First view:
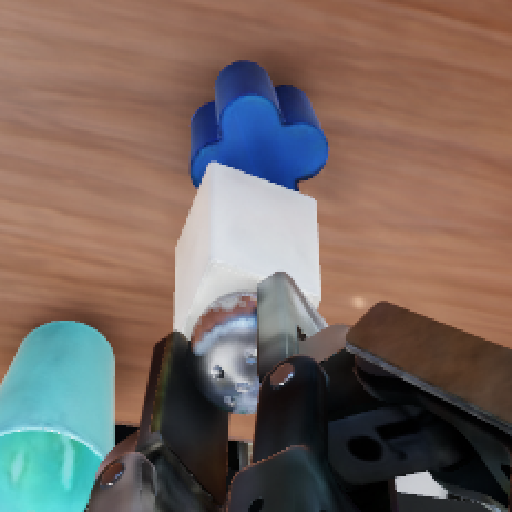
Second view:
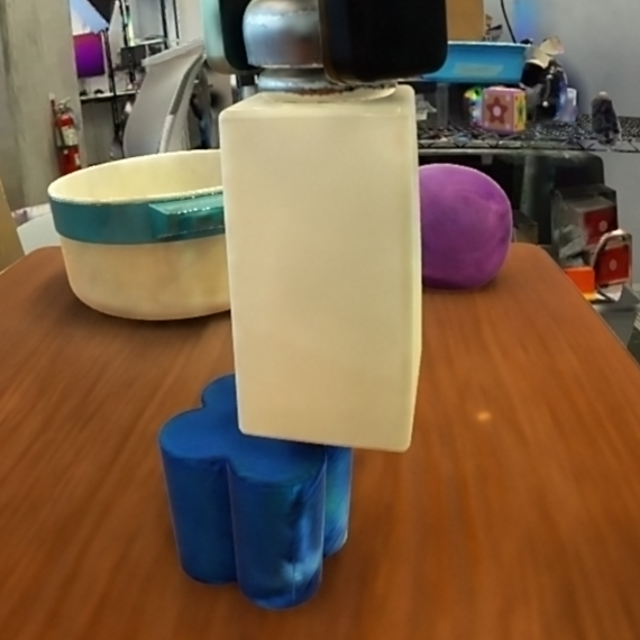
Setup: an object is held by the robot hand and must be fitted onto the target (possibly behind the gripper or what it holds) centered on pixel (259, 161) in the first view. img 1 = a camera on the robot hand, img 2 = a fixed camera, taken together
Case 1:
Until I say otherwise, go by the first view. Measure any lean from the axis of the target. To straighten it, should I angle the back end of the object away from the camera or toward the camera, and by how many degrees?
Away from the camera, 2 degrees
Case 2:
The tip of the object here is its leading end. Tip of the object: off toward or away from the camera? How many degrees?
Away, 2°
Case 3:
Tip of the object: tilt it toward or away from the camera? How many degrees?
Toward, 2°
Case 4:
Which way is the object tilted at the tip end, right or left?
Right
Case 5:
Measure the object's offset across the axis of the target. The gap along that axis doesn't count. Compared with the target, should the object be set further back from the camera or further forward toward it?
Further forward
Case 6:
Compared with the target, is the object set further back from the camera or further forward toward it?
Further back
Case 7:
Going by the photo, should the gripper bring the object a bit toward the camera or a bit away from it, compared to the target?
A bit toward the camera, 15 mm.
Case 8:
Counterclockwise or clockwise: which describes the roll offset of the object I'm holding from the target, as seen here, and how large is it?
Counterclockwise, 11°.
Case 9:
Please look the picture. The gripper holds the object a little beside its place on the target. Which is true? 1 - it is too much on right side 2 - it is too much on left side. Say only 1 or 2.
2
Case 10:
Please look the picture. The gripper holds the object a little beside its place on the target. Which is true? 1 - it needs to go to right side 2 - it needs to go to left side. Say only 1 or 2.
1
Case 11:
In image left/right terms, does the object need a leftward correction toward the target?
No
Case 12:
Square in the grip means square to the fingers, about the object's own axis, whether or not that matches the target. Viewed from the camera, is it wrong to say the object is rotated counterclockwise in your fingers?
No
